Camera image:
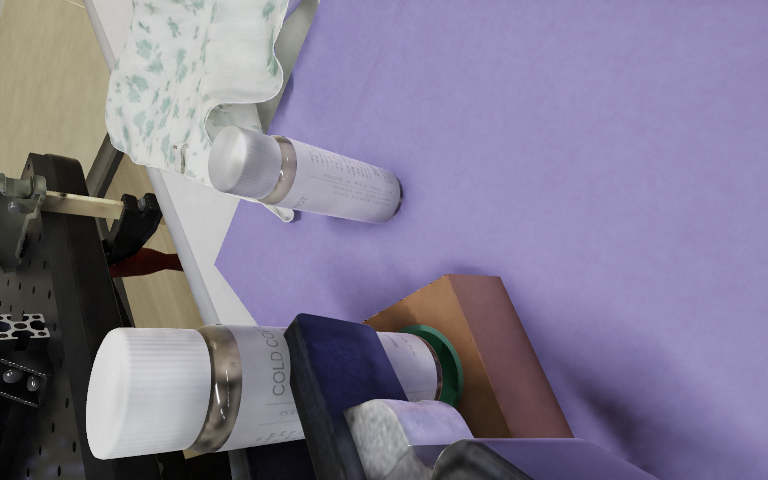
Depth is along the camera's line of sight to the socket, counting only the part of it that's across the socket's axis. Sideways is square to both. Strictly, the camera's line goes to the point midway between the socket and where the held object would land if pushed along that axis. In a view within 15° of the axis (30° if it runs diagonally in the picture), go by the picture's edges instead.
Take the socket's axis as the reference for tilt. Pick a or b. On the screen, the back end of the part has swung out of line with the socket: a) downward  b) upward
b

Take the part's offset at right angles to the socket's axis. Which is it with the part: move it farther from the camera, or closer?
Move it farther from the camera, 3.3 mm.

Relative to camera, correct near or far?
Far

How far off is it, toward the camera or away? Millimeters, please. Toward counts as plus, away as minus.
+3.3 mm

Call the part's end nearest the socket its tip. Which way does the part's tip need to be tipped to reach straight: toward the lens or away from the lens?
Away from the lens, by 4°.
